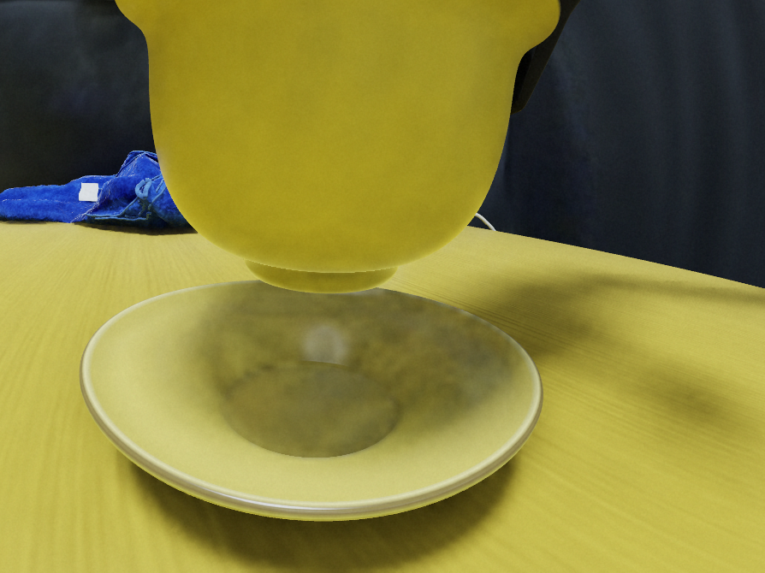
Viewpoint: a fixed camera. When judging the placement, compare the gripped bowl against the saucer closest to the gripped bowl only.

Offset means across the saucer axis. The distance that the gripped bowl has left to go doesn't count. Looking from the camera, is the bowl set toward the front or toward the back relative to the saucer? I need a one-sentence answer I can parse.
It is set toward the back.
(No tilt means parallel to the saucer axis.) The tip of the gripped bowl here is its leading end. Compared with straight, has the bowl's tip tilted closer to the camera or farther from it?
Farther from the camera.
